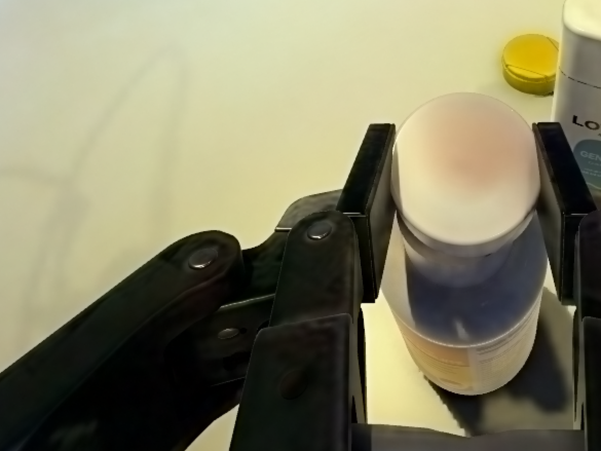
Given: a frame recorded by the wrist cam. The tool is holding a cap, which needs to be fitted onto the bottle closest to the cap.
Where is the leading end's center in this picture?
[465, 176]
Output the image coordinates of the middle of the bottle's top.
[454, 202]
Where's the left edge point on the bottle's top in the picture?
[395, 207]
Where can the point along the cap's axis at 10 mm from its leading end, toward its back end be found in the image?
[464, 162]
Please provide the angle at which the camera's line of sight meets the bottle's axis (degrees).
28°
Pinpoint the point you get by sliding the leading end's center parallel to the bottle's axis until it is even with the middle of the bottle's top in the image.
[467, 200]
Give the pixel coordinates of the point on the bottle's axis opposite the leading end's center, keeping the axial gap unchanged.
[452, 178]
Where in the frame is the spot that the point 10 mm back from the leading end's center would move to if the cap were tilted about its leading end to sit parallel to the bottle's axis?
[463, 156]
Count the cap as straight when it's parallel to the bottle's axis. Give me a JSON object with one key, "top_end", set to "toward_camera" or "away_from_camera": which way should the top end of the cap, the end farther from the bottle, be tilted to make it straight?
{"top_end": "away_from_camera"}
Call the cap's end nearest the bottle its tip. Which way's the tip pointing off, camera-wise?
Away from the camera.
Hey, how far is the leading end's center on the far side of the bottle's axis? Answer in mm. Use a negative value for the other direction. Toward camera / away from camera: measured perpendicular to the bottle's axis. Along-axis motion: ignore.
0.1
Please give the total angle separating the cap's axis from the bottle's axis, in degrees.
11°
